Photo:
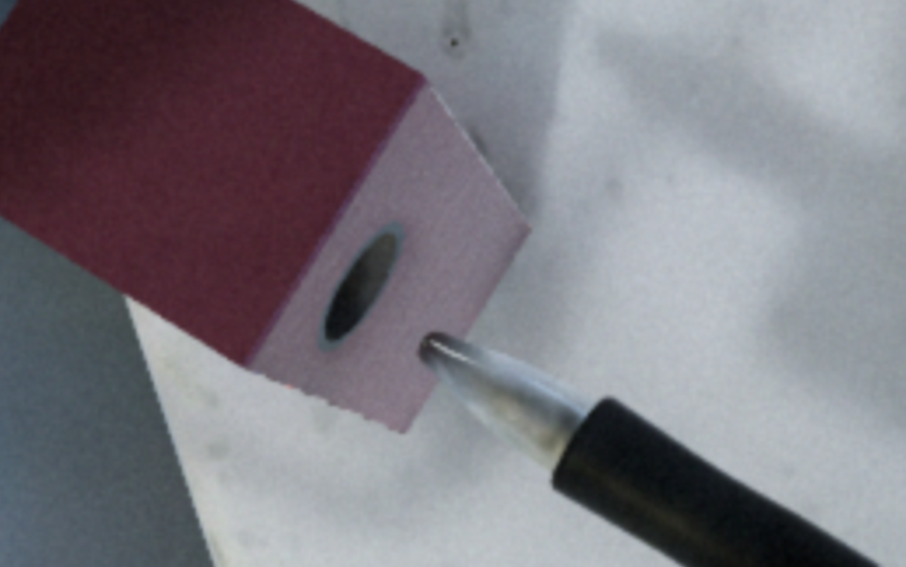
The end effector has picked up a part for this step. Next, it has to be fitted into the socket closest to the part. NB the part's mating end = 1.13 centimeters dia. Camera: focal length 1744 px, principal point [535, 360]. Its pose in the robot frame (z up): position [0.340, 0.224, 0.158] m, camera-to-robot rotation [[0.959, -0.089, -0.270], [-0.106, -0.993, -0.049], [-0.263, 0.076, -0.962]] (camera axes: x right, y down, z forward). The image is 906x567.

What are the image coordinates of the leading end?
[424, 342]
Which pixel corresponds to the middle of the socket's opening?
[361, 287]
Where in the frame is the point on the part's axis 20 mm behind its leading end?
[586, 444]
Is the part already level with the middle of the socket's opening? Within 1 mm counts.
No
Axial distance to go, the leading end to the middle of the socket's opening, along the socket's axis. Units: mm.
11.3 mm
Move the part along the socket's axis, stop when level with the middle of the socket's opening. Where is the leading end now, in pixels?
[334, 287]
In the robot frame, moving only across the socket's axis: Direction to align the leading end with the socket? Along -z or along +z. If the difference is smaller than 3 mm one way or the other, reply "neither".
-z
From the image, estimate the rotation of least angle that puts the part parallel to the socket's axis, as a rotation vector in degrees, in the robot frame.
[0, 0, 1]
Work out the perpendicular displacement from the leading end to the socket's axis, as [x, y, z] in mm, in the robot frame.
[-0.2, -0.2, -8.1]
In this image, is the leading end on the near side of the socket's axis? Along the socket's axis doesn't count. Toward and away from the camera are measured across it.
Yes
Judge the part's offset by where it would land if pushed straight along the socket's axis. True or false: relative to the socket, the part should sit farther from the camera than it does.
True
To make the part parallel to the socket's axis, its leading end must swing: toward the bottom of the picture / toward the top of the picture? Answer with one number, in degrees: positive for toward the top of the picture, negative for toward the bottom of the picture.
0
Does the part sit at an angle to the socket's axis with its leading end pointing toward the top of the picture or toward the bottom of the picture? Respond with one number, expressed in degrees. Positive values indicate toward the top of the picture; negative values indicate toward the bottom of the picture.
0
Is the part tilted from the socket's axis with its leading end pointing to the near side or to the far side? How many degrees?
0 deg
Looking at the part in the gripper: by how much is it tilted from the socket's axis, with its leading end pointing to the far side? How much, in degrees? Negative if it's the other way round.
0
